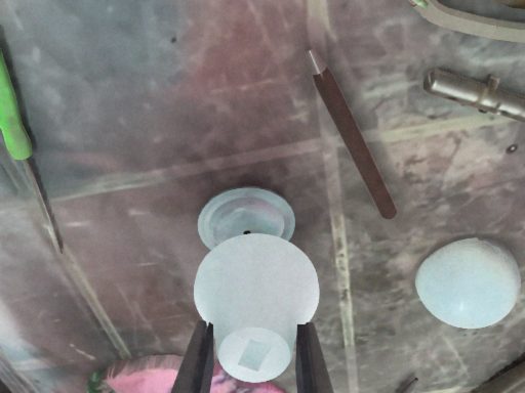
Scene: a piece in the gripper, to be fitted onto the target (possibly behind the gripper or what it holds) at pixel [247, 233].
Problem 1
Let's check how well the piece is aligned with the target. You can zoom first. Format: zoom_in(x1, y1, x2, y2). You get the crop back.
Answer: zoom_in(80, 93, 380, 393)
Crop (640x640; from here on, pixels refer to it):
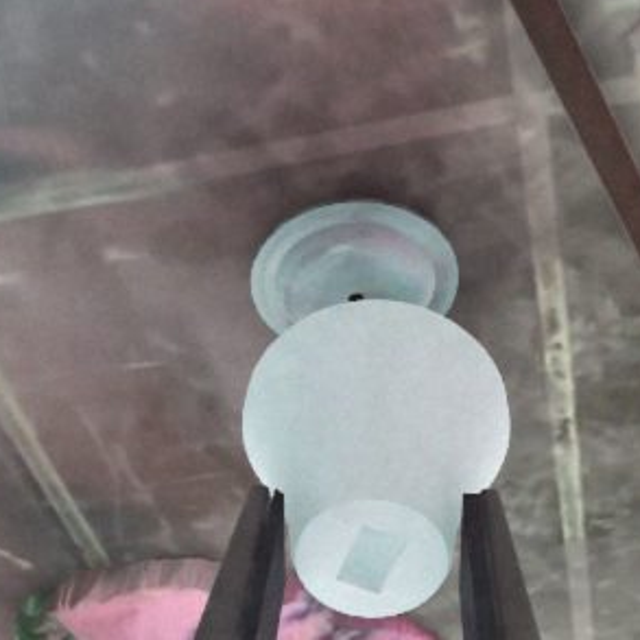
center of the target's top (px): (356, 299)
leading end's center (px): (376, 410)
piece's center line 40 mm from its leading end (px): (372, 533)
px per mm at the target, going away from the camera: 3.1
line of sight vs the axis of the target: 43 deg
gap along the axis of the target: 28.5 mm
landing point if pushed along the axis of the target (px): (369, 321)
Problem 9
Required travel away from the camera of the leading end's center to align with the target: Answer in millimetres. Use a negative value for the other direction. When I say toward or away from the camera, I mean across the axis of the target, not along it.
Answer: -7.6
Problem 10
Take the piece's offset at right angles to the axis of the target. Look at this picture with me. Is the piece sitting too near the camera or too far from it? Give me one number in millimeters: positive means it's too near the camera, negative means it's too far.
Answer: -7.6 mm
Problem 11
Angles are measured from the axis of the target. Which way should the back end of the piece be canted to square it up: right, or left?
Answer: It should be canted right.
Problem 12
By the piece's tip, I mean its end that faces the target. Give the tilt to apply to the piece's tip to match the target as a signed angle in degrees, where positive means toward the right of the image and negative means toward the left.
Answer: -4°
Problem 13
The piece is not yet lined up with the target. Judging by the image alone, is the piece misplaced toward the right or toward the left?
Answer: Toward the right
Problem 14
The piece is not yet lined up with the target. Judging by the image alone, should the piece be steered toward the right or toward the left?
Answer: Toward the left
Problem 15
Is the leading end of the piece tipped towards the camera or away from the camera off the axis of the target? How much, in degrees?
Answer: away, 14 deg
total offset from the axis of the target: 8.1 mm
